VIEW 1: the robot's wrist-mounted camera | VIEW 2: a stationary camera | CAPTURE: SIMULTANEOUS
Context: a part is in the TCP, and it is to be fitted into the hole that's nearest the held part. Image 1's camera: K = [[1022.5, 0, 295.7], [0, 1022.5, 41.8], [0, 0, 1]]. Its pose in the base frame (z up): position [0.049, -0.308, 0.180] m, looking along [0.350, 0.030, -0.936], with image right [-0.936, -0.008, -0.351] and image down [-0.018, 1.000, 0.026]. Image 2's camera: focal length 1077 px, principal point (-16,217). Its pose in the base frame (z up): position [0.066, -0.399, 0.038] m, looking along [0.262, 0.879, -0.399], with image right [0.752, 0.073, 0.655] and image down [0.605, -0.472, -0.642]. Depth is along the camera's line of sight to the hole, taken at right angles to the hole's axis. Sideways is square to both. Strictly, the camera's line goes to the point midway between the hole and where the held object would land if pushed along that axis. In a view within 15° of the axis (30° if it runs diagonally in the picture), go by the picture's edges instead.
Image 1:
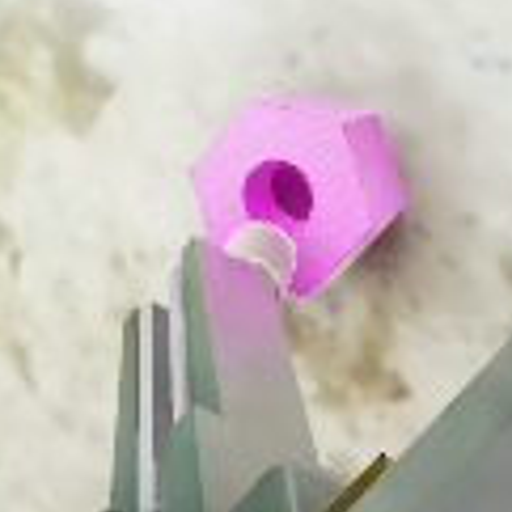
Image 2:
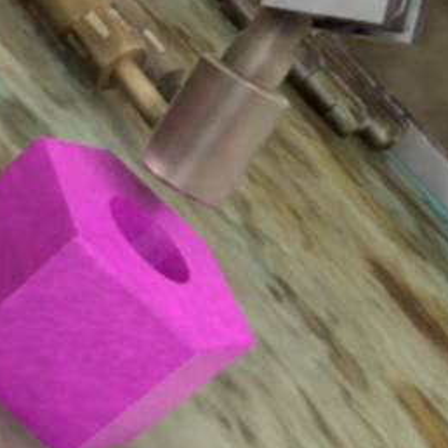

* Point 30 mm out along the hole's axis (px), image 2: (323,85)
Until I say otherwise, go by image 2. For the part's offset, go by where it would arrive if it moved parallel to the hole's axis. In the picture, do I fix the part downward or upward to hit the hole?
Fix it downward in the picture.
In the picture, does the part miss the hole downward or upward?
It misses upward in the picture.
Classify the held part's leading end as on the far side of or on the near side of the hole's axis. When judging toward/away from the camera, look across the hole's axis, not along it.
Far side
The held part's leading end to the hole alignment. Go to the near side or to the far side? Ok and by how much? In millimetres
Near side, 10 mm
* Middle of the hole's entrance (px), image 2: (149,239)
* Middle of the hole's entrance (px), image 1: (277,197)
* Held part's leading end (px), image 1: (261,254)
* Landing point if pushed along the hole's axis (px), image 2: (150,208)
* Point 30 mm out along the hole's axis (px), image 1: (212,227)
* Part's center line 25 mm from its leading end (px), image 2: (278,26)
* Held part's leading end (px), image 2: (179,182)
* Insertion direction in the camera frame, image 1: [0.35, -0.03, 0.94]
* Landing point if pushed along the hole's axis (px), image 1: (272,248)
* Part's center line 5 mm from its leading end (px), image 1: (256,265)
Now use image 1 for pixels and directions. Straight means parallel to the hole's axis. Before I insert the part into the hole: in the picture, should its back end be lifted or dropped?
Lifted
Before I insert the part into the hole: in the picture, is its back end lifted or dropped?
Dropped
